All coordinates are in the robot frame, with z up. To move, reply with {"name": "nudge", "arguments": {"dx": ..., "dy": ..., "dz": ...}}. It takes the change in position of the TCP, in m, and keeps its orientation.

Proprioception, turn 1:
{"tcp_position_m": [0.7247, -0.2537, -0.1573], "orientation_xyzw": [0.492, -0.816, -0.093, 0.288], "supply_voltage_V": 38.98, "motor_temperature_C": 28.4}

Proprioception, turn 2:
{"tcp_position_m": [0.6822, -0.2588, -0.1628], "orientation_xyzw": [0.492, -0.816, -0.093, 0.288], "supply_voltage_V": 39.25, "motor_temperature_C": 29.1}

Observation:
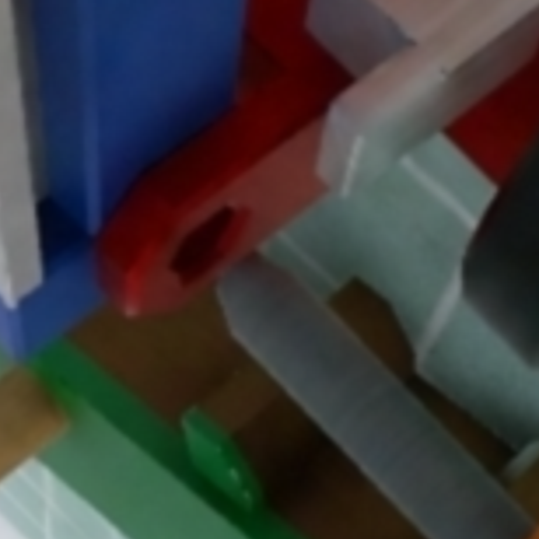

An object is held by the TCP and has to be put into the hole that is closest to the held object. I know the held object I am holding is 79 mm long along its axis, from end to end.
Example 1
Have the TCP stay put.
{"name": "nudge", "arguments": {"dx": 0.0000, "dy": 0.0000, "dz": 0.0000}}
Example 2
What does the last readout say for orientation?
[0.492, -0.816, -0.093, 0.288]
